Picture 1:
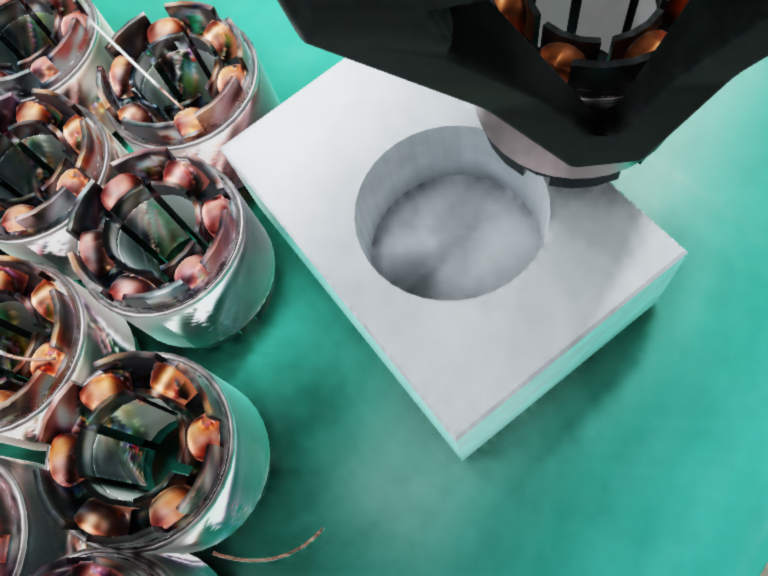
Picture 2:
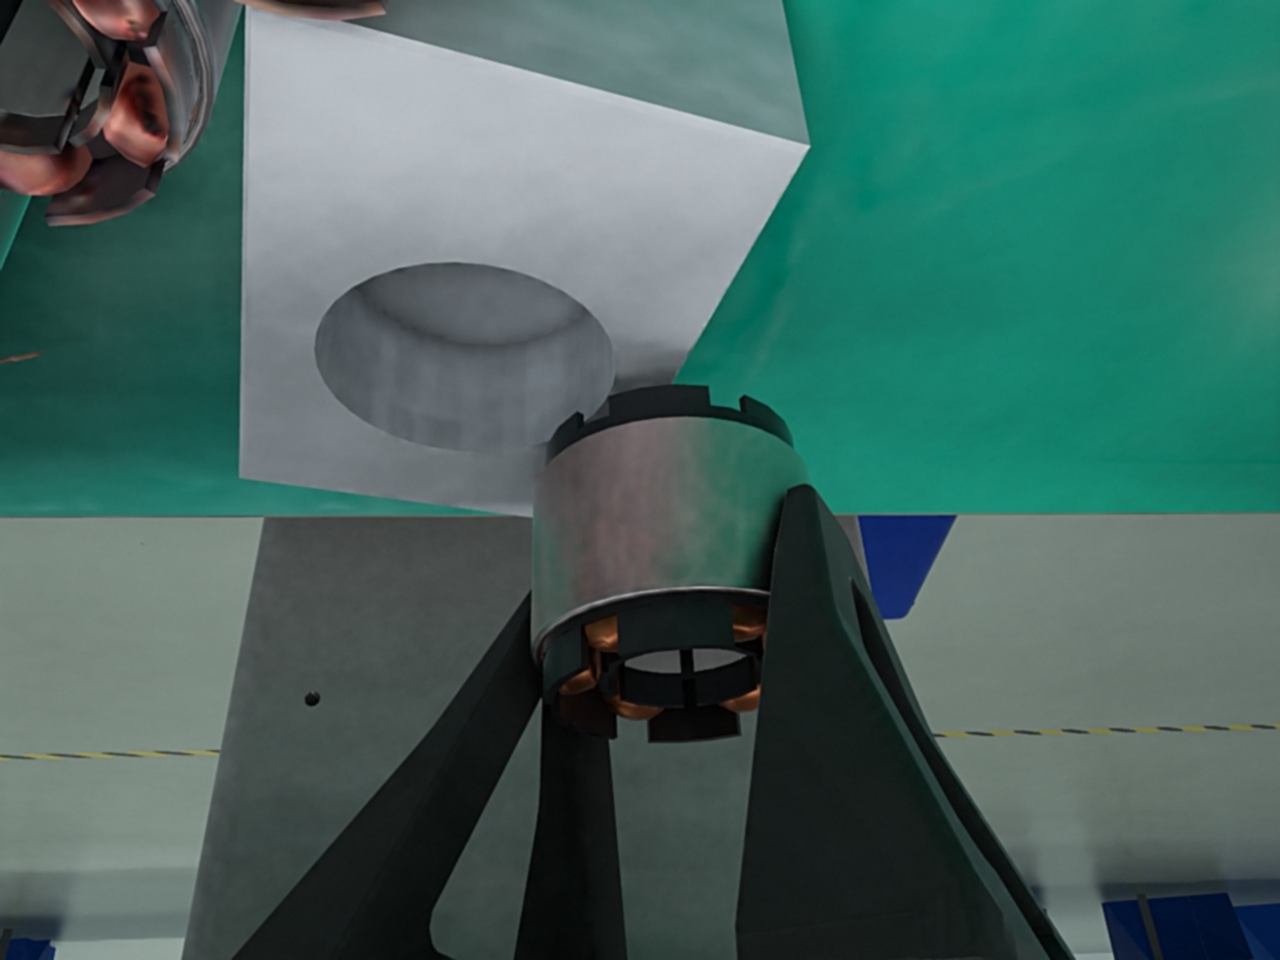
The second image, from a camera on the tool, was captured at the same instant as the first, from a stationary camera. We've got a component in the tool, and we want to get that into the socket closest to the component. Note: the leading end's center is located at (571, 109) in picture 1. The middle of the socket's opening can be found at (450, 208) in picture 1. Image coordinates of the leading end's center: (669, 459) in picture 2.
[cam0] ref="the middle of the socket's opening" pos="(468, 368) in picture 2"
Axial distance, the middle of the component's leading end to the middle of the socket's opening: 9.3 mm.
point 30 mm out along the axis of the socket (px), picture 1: (441, 139)
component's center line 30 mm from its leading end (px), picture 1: (590, 16)
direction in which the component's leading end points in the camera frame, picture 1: [0.13, 0.35, 0.93]
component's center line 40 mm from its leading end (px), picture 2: (686, 693)
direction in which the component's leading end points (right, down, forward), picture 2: [-0.05, -0.85, 0.53]
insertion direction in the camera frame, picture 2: [-0.04, -0.84, 0.54]
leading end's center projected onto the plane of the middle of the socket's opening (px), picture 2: (666, 413)
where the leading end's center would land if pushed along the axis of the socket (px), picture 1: (567, 132)

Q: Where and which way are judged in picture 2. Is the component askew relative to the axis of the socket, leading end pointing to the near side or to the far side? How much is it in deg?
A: near side, 1°

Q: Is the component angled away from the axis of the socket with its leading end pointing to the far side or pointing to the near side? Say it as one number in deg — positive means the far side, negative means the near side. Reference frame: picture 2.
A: -1

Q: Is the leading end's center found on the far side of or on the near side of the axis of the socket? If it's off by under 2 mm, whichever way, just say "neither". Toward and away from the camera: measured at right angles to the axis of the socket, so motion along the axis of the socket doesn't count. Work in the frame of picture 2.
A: far side

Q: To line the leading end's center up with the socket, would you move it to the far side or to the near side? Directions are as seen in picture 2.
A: near side
